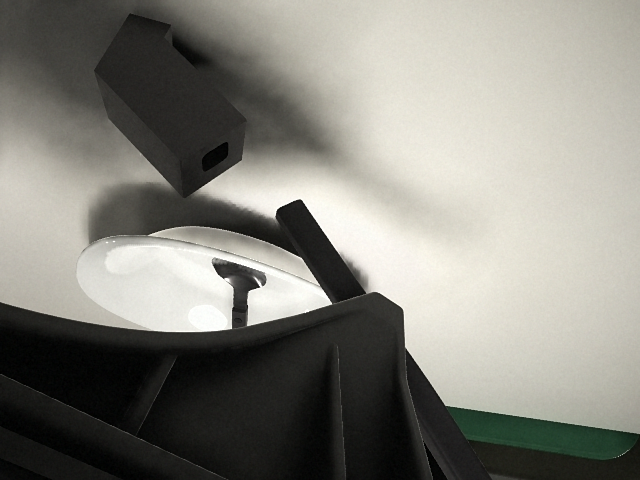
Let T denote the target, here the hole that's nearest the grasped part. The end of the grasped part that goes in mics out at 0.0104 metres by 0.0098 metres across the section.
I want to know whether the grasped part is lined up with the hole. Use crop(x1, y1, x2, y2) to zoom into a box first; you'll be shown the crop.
crop(150, 60, 380, 290)
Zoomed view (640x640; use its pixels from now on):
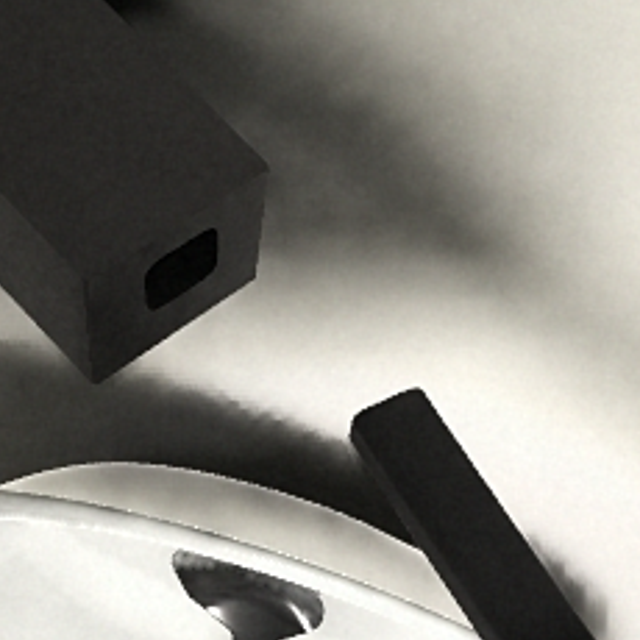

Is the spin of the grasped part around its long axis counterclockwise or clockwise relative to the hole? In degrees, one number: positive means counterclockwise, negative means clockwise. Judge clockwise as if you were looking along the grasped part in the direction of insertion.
4

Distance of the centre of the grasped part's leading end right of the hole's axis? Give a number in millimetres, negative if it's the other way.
5.7

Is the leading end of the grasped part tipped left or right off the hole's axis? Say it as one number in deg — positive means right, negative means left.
11

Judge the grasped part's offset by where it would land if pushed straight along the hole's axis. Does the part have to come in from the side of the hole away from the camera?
No

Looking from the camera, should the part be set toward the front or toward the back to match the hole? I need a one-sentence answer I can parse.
It should be set toward the back.

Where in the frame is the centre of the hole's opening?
(182, 270)

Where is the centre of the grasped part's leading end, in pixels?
(381, 407)

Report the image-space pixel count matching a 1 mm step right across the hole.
7.9

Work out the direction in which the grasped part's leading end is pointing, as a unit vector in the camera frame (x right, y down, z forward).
[-0.55, -0.82, 0.17]

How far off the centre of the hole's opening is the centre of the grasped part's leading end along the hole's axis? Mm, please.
31.2 mm

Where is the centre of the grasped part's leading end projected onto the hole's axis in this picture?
(350, 442)

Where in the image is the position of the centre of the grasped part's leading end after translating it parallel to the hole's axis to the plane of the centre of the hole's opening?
(210, 233)
